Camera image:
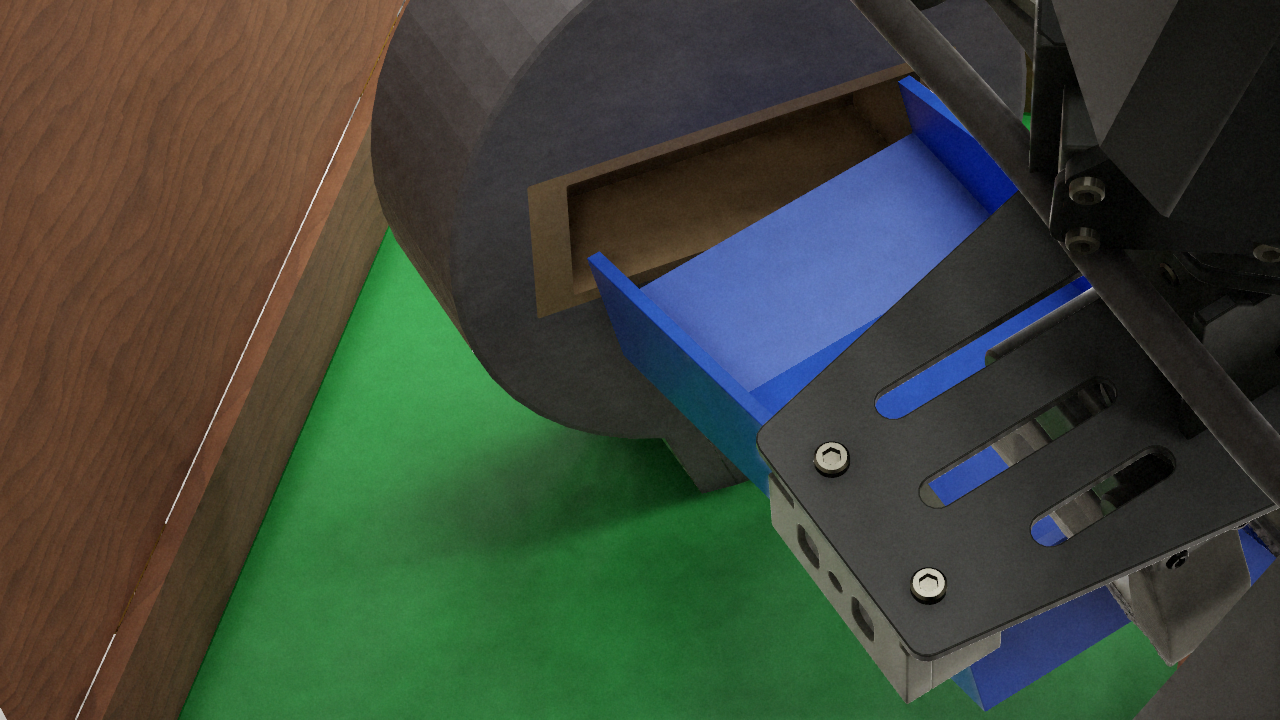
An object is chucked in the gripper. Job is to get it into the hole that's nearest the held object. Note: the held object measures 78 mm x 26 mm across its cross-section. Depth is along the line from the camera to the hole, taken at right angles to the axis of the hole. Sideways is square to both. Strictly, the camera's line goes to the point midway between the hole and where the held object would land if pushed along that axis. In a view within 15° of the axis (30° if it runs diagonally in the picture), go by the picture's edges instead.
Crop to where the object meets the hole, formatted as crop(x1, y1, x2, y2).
crop(440, 0, 1020, 580)
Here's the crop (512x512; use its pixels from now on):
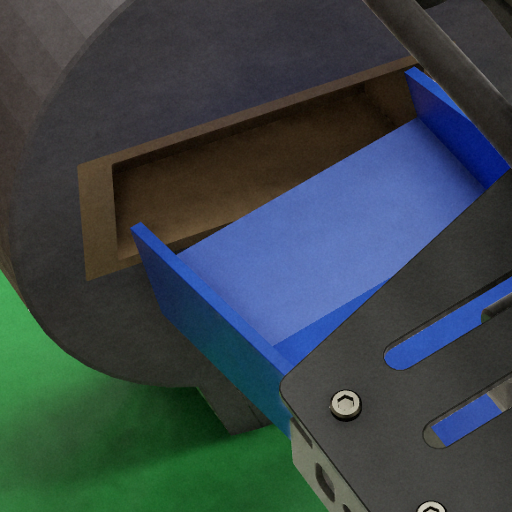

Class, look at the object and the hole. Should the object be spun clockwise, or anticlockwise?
clockwise

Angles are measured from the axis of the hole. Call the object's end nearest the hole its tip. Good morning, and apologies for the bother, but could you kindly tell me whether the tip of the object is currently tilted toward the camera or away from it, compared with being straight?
Away

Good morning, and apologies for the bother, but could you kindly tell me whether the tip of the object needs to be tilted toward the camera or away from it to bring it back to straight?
Toward

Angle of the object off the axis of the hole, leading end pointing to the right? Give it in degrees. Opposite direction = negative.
-6

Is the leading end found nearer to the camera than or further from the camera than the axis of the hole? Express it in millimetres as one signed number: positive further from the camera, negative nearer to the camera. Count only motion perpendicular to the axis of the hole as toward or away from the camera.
4

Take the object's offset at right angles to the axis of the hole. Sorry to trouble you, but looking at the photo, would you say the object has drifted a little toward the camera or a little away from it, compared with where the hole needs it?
away

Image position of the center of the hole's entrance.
[271, 160]

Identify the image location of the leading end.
[288, 189]

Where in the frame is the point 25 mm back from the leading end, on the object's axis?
[341, 235]

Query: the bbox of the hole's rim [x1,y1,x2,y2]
[111, 61, 424, 260]

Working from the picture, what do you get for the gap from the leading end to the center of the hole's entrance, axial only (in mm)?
7

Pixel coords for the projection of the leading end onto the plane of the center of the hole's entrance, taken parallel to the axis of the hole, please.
[274, 172]
